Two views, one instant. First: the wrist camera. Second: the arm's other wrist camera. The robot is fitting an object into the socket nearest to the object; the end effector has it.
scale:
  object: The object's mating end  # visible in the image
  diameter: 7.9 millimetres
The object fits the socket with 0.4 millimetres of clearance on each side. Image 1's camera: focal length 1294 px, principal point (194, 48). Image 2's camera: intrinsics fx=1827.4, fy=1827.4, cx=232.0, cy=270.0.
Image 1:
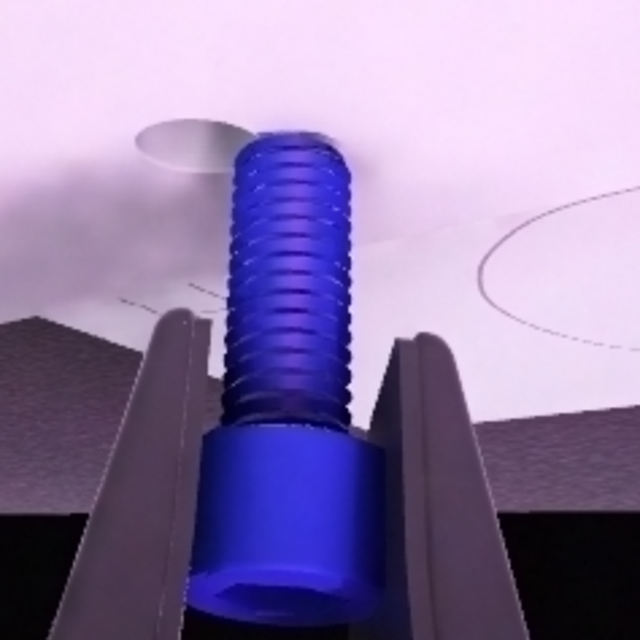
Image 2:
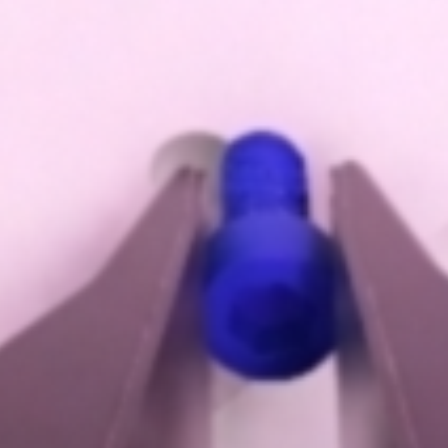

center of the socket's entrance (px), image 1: (199, 148)
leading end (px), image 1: (292, 166)
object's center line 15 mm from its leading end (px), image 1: (287, 378)
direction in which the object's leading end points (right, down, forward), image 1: [0.07, -0.81, 0.59]
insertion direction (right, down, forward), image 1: [0.06, -0.88, 0.47]
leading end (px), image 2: (263, 167)
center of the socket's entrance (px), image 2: (197, 172)
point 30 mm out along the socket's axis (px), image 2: (200, 378)
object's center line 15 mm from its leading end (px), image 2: (267, 244)
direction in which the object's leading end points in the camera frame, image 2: [-0.01, -0.50, 0.87]
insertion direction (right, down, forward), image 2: [-0.02, -0.61, 0.79]
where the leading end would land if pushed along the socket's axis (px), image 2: (263, 159)
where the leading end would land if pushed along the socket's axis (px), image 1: (293, 148)
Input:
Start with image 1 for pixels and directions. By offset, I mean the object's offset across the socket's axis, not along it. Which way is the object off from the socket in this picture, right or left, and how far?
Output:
Right, 6.4 mm
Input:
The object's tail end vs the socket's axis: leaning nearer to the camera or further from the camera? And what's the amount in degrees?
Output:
7.9° nearer
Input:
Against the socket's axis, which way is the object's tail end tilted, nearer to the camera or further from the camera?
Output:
nearer
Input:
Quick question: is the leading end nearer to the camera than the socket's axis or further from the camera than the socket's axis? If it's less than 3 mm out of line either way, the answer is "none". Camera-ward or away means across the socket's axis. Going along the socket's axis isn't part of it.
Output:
none
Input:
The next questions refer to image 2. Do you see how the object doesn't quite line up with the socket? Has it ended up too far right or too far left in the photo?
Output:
It's ended up too far right.
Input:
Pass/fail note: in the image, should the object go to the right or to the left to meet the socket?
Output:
To the left
